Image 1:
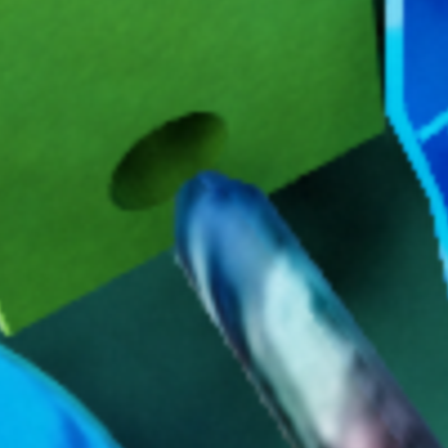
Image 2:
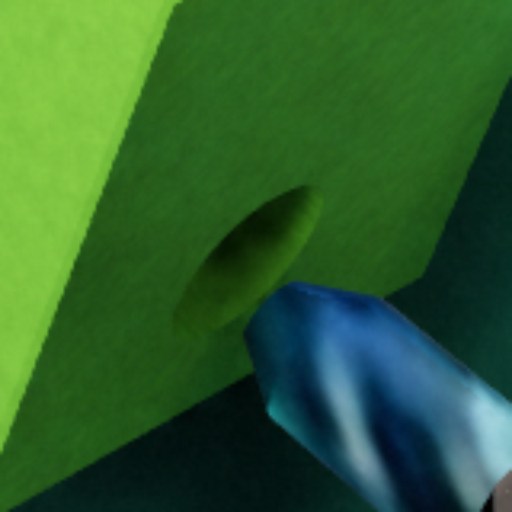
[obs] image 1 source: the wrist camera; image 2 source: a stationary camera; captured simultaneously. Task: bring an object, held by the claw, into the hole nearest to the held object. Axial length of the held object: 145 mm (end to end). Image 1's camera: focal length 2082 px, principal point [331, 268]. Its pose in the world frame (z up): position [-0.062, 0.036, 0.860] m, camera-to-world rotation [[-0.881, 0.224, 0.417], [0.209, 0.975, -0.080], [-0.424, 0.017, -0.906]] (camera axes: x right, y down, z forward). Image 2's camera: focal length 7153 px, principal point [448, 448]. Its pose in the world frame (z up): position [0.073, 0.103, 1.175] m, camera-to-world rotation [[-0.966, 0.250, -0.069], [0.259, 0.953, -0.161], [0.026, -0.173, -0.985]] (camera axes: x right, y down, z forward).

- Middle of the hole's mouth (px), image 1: [168, 162]
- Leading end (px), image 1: [196, 189]
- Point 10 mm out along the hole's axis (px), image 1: [212, 226]
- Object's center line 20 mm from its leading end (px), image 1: [278, 314]
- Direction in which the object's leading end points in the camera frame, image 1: [-0.47, -0.68, 0.56]
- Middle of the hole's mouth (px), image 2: [247, 263]
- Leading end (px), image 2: [272, 311]
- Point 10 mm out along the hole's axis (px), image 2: [341, 350]
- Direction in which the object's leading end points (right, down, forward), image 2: [-0.70, -0.59, 0.41]
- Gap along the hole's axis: 2.6 mm
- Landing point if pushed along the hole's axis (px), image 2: [247, 288]
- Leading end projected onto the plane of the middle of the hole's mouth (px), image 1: [184, 173]
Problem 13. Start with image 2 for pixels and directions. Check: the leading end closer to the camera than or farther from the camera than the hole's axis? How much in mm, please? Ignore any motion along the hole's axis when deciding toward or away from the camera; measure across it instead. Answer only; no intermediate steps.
3.7 mm farther
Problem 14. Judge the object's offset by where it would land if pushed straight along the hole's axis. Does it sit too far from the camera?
Yes.
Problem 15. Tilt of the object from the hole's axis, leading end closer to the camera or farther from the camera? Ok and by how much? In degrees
6° farther
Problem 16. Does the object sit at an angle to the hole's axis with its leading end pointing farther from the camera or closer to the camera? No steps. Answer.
Farther
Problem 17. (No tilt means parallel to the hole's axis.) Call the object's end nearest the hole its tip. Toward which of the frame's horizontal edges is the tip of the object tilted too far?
Toward the bottom edge
